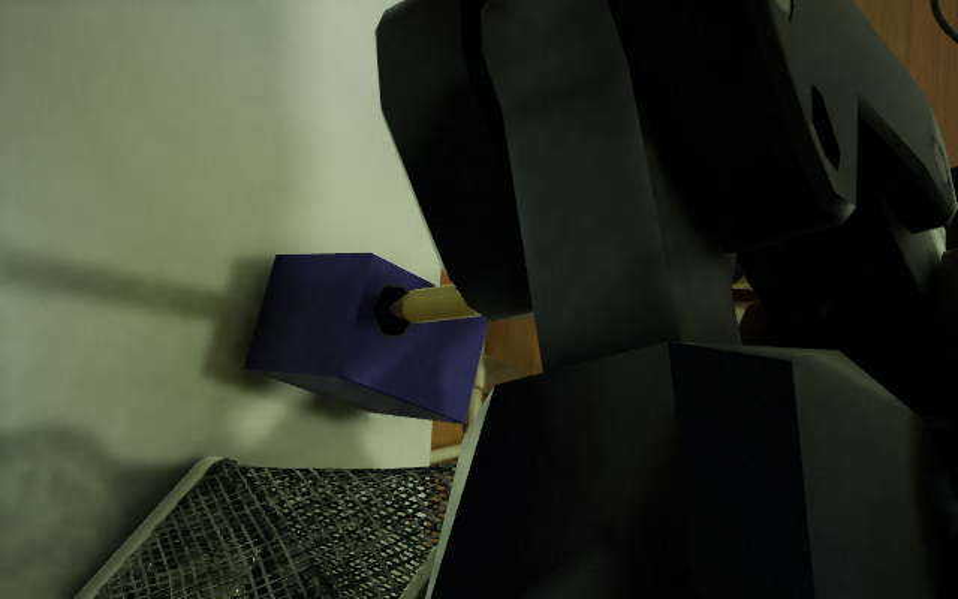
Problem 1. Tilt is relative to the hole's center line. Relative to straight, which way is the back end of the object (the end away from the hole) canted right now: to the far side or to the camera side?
Camera side

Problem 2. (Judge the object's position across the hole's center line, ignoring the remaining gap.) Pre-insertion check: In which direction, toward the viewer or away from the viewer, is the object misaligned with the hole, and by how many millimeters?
Toward the viewer, 2.9 mm

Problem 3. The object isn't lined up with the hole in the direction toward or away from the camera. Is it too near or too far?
Too near

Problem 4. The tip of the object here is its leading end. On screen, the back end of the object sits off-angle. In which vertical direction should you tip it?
Down

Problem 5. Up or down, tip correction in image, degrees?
Up 5°

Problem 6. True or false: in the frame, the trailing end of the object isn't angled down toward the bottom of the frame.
True
